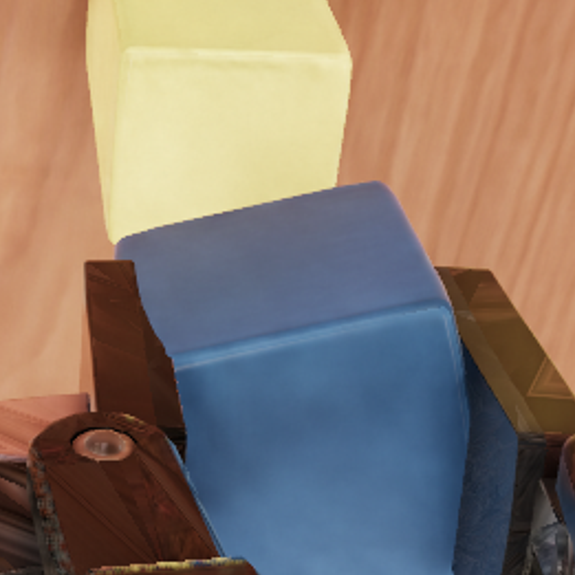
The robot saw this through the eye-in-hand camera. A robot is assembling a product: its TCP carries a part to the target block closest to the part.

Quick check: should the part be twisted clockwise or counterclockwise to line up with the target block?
clockwise

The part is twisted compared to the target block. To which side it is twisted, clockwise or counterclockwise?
Counterclockwise

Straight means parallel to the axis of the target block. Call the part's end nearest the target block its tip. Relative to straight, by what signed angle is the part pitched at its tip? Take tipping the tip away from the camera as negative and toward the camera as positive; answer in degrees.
-8°

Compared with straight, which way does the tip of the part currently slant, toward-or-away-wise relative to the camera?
Away from the camera

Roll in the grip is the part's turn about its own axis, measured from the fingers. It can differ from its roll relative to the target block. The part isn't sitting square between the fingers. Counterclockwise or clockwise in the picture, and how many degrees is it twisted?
Counterclockwise, 15°

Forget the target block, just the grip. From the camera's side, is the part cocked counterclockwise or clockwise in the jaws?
counterclockwise

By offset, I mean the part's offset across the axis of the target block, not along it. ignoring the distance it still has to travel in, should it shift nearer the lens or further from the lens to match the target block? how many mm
nearer the lens, 2.4 mm

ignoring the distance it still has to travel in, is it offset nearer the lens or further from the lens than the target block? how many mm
further from the lens, 2.4 mm

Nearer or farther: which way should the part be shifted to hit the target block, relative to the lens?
Nearer
